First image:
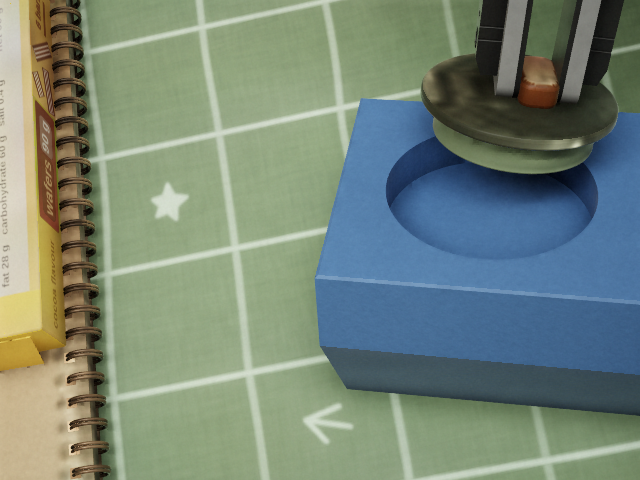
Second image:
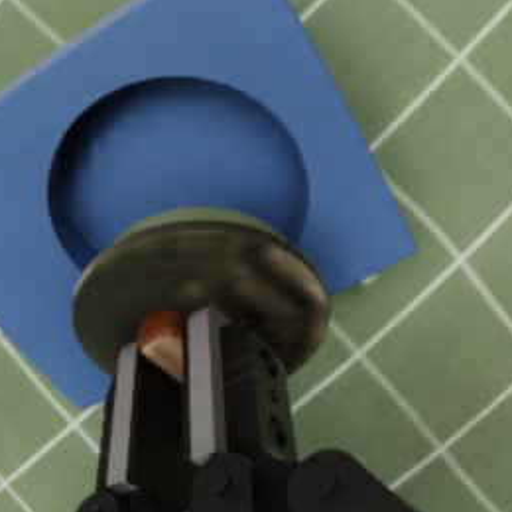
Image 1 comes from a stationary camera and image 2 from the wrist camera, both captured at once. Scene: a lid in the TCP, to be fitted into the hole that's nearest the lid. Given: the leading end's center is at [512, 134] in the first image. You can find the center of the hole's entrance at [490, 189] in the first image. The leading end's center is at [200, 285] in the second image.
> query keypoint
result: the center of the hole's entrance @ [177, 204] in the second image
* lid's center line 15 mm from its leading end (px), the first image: [520, 90]
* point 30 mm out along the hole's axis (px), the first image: [495, 106]
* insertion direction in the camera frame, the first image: [0.05, 0.75, 0.66]
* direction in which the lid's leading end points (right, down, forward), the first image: [-0.07, 0.83, 0.55]
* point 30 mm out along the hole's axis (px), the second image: [174, 276]
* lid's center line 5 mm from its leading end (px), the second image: [200, 300]
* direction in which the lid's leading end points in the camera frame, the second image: [0.02, -0.63, 0.78]
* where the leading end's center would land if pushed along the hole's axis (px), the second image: [200, 269]
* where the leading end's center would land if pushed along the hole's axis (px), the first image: [510, 153]
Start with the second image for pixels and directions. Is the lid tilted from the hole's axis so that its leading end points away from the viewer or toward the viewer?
toward
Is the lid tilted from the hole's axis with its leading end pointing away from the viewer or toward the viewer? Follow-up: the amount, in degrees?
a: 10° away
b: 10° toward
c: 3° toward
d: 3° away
b
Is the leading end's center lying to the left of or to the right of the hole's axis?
right
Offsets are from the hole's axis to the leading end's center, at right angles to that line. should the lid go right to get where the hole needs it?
no
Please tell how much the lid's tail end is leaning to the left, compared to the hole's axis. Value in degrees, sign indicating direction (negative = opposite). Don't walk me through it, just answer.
0
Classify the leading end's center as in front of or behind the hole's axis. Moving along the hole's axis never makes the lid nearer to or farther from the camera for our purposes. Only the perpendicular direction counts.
behind
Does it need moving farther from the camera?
No.
